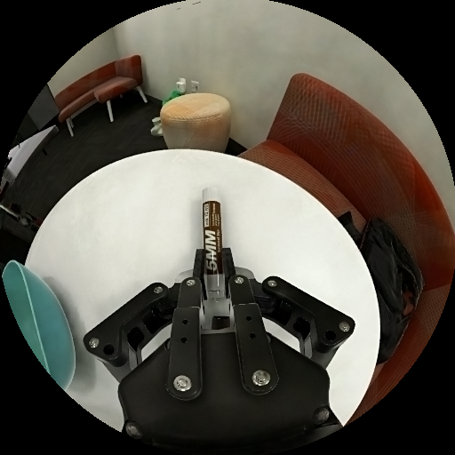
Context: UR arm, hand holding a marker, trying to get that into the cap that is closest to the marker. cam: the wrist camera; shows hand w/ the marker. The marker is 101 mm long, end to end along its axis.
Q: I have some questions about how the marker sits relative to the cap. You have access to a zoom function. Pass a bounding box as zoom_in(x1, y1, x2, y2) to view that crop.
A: zoom_in(160, 230, 270, 340)
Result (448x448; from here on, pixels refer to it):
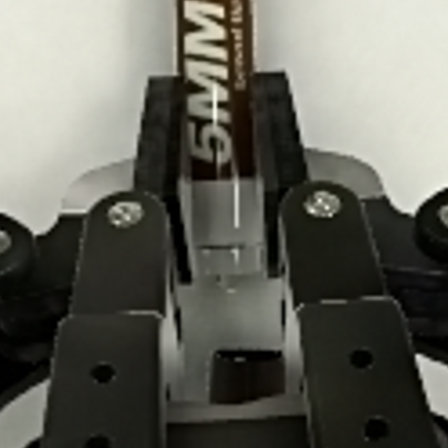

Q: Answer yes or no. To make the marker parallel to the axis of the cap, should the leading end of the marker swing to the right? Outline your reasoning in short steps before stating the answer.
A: Leading end at (229, 290)
50 mm back along its center line: (215, 51)
If it were straight, that would be at (239, 55)
The difference has a component of 23.9 px to the left
At about 4.67 px/mm, that's 23.9 / 4.67 = 5.1 mm
Its rear end leans asin(5.1 / 50) = 6° that way, so its leading end points to the right
Final answer: no

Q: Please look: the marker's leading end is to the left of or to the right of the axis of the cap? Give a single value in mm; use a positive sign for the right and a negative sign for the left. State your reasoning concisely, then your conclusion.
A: Leading end at (229, 290), cap at (249, 354)
Gap along the axis ≈ 13.7 mm
Pushed straight in, it lands at (227, 355)
Its miss has a component of 21.8 px to the left
Scale that way ≈ 4.97 px/mm
Offset = 21.8 / 4.97 = 4.4 mm
Final answer: -4.4

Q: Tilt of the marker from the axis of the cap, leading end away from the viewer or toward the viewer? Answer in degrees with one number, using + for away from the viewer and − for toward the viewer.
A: 3

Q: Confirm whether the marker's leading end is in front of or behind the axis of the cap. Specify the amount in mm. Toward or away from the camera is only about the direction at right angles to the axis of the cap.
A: Unclear from this view: somewhere between 12.0 mm in front and 7.0 mm behind. A closer look or another angle would help.
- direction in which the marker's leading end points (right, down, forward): [0.07, 0.94, -0.33]
